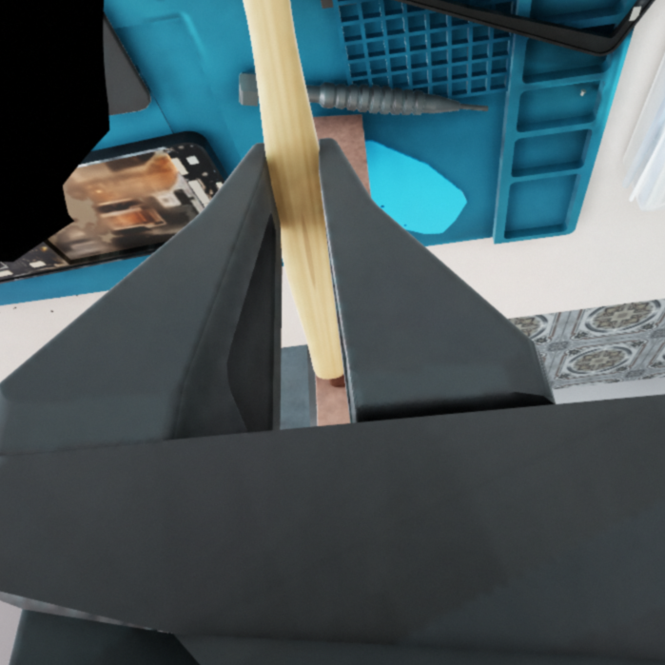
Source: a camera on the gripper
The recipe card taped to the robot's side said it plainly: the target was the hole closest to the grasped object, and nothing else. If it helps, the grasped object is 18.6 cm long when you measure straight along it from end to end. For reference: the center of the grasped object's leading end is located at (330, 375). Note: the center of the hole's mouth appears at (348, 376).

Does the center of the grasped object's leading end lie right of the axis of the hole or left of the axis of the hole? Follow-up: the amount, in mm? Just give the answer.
6 mm left

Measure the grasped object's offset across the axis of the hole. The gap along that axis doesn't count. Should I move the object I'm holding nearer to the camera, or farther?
I should move it farther.

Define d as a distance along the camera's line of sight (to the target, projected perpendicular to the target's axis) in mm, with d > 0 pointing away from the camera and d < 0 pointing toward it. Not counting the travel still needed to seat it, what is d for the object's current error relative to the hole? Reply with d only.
-2

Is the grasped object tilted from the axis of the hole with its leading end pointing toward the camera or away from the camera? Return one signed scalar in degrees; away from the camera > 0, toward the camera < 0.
0

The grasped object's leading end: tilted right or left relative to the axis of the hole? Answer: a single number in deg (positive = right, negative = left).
+1

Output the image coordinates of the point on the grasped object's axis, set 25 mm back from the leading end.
(325, 341)

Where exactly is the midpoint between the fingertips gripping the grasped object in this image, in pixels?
(297, 164)

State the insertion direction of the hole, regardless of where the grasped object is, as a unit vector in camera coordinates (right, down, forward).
[-0.01, 0.55, 0.84]

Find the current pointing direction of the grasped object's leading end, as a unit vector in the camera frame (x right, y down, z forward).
[0.00, 0.55, 0.83]

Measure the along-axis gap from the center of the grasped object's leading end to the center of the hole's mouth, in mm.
7

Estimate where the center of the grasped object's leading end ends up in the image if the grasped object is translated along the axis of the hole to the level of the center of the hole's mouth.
(331, 383)

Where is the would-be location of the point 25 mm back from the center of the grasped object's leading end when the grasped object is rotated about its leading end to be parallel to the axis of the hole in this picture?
(326, 342)

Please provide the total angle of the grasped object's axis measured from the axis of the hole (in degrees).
1
